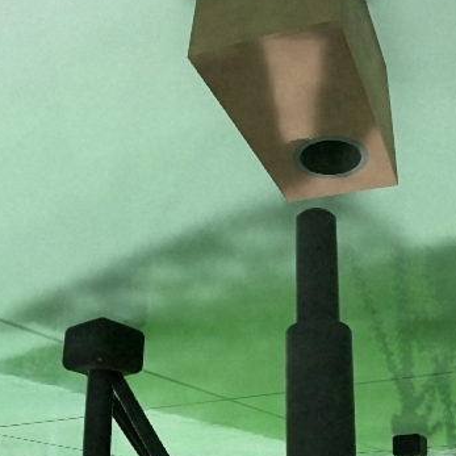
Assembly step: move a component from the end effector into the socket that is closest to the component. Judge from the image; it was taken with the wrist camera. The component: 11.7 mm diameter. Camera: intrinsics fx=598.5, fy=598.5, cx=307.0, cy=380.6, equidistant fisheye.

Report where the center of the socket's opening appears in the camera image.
(330, 158)

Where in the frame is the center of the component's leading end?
(315, 216)

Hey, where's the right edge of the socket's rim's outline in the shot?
(361, 157)

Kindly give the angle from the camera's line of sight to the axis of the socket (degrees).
55°

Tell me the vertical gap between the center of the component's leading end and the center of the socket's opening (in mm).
15.6 mm

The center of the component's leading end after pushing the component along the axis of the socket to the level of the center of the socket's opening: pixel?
(314, 150)

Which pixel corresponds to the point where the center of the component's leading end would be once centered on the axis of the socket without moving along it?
(332, 223)

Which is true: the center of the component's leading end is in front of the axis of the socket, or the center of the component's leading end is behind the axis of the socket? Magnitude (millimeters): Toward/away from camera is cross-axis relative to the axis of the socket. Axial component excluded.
in front, 3.0 mm

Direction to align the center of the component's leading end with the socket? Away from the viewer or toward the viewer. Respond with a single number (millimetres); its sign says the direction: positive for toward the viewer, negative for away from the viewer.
-3.0

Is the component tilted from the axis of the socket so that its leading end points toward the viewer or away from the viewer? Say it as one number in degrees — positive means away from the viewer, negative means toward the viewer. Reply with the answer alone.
0

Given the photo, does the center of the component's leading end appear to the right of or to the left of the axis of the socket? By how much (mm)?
left, 3.2 mm

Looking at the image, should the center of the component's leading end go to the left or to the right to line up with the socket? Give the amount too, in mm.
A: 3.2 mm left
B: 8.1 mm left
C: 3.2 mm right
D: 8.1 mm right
C
